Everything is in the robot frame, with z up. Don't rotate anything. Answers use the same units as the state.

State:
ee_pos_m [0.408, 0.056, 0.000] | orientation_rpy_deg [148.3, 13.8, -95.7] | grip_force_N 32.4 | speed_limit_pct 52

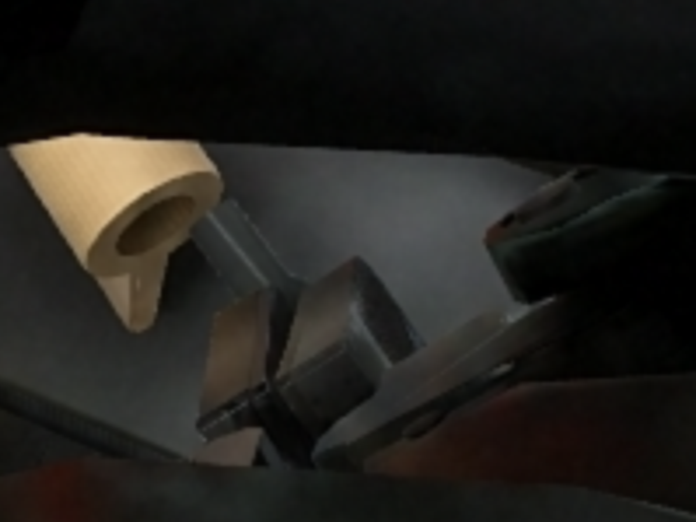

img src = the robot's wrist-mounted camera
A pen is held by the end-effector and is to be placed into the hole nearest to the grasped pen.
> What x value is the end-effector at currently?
0.408
